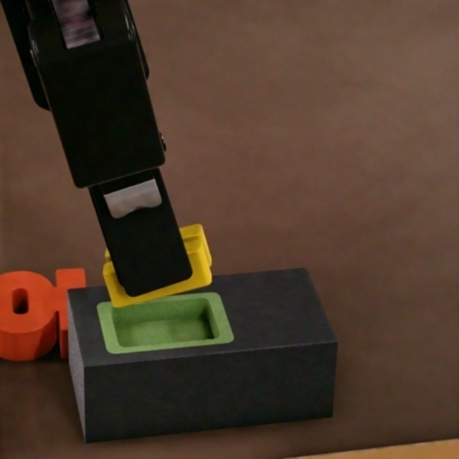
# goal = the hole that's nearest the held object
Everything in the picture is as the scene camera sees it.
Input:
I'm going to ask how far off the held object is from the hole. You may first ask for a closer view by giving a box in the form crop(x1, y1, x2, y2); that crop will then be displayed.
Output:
crop(80, 190, 260, 370)
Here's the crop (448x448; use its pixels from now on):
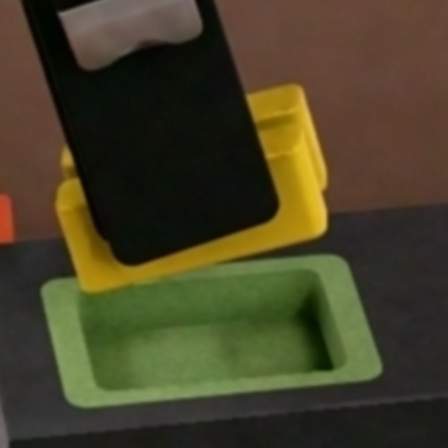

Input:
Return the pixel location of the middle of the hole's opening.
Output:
(209, 328)

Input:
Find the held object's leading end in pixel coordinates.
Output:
(206, 231)

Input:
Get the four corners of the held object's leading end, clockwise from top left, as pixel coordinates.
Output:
(90, 226), (327, 166), (328, 236), (82, 298)

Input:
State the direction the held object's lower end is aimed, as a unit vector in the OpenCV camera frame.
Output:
[0.26, 0.89, 0.37]

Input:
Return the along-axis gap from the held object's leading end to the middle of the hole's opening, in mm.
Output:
15.2 mm

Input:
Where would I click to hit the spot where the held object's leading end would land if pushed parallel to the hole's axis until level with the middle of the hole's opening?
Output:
(205, 328)

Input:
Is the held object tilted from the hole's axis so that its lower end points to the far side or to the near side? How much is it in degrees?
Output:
near side, 10°

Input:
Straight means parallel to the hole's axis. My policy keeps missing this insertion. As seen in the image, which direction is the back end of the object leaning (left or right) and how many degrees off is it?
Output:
Left, 16 degrees

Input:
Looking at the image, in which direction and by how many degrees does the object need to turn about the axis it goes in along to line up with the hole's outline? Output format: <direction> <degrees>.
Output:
counterclockwise 9

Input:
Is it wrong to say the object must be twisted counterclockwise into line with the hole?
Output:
No

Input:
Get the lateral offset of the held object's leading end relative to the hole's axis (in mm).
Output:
0.5 mm
